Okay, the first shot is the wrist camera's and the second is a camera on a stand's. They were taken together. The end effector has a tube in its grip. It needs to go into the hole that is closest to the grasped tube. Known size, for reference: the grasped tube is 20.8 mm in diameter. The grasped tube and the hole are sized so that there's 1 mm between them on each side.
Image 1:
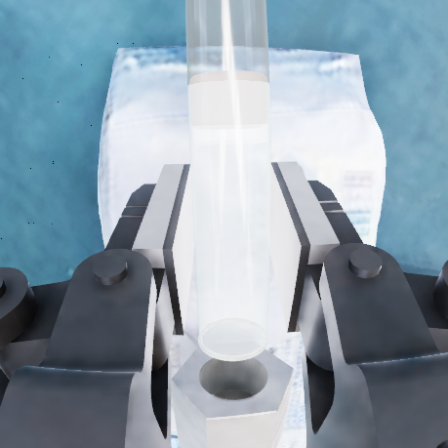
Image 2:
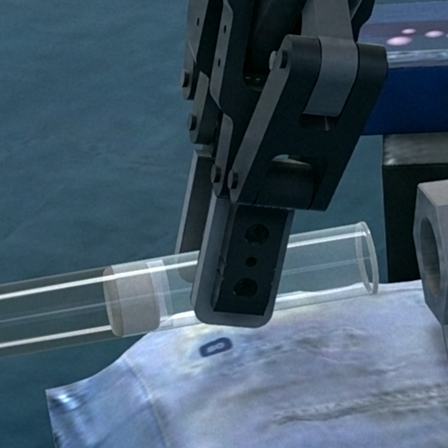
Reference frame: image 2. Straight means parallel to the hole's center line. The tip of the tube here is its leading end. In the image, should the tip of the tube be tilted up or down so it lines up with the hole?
down

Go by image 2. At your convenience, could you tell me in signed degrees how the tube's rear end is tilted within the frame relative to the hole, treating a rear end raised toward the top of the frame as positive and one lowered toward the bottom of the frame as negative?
-2.0°

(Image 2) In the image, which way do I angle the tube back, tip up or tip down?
Tip down

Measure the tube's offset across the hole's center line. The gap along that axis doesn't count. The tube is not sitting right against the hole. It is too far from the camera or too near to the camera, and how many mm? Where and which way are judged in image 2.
Too near to the camera, by 1.3 mm.

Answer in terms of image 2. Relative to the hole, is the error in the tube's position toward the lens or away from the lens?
Toward the lens

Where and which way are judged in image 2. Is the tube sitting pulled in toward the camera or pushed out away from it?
Pulled in toward the camera, 1.3 mm.

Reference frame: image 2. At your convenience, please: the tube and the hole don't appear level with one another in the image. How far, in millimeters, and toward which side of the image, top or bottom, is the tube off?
Toward the top, 1.6 mm

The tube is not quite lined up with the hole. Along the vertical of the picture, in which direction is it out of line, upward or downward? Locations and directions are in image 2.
Upward

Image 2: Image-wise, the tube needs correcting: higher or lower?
Lower
